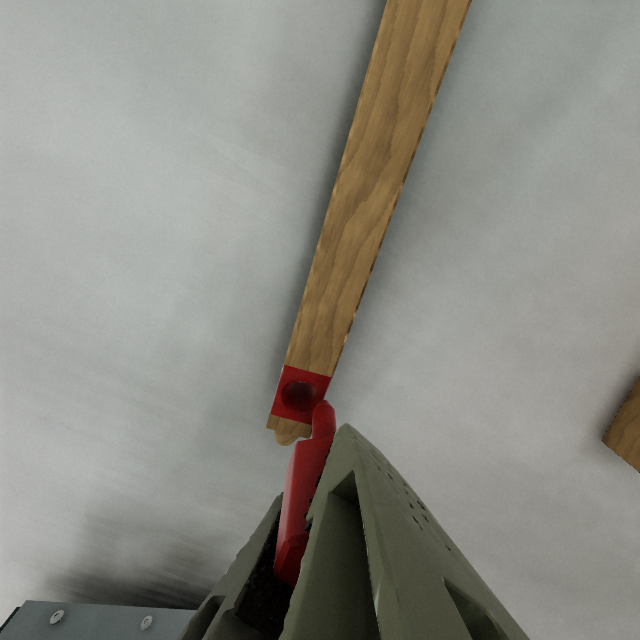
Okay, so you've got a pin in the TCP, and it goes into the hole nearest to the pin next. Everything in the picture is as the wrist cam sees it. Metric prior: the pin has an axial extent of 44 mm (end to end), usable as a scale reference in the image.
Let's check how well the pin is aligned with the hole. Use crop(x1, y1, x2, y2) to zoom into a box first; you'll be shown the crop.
crop(260, 350, 390, 480)
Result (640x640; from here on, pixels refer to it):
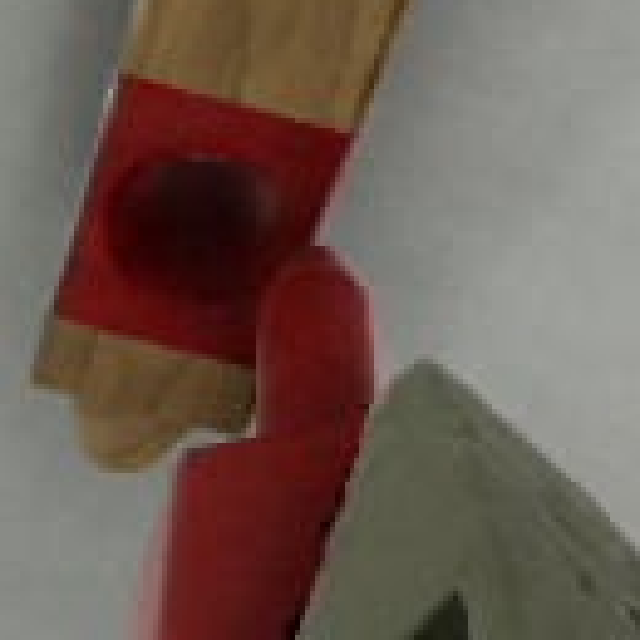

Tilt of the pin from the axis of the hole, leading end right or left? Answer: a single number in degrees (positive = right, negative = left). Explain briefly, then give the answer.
Leading end at (314, 262)
20 mm back along its center line: (318, 512)
If it were straight, that would be at (307, 513)
The difference has a component of 10.3 px right
At about 19.38 px/mm, that's 10.3 / 19.38 = 0.5 mm
Its tail end leans asin(0.5 / 20) = 1° that way, so its leading end points left
=> -1

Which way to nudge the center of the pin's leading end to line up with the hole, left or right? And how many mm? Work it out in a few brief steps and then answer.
Leading end at (314, 262), hole at (197, 229)
Gap along the axis ≈ 0.5 mm
Pushed straight in, it lands at (314, 257)
Its miss has a component of 119.7 px right
Scale that way ≈ 15.15 px/mm
Offset = 119.7 / 15.15 = 7.9 mm
=> left, 7.9 mm

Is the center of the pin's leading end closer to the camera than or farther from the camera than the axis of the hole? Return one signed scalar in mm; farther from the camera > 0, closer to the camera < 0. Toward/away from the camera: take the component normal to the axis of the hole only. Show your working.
Leading end at (314, 262), hole at (197, 229)
Gap along the axis ≈ 0.5 mm
Pushed straight in, it lands at (314, 257)
Its miss has a component of 17.2 px farther from the camera
Scale that way ≈ 12.51 px/mm
Offset = 17.2 / 12.51 = 1.4 mm
=> 1.4

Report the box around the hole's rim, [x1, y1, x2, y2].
[110, 155, 283, 300]

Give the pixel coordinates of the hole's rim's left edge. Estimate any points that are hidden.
(109, 221)

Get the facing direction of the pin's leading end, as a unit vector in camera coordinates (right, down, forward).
[0.00, -0.35, 0.94]

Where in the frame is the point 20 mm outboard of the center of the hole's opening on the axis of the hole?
(157, 472)

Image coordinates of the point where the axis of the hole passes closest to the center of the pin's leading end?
(196, 233)
